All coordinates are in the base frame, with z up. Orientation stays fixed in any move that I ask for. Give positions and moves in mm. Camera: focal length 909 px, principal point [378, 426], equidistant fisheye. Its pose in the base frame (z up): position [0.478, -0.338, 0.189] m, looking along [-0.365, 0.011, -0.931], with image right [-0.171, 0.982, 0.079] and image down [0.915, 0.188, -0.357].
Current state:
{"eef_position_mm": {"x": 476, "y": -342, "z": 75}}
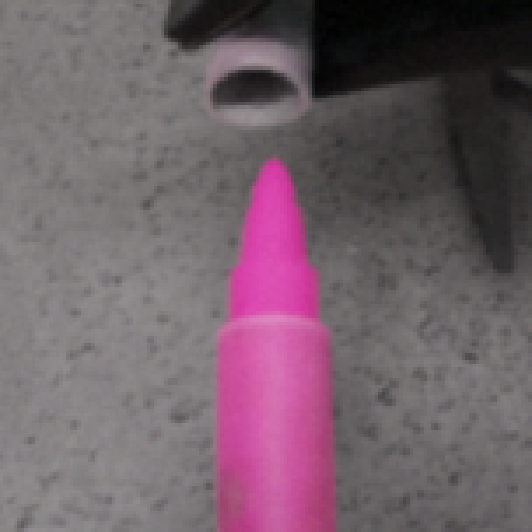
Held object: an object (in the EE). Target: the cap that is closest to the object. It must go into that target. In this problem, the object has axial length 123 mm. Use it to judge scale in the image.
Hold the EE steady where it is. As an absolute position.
{"x": 476, "y": -342, "z": 75}

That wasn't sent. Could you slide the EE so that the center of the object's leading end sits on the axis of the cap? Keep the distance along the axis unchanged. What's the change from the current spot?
{"x": 1, "y": -3, "z": 5}
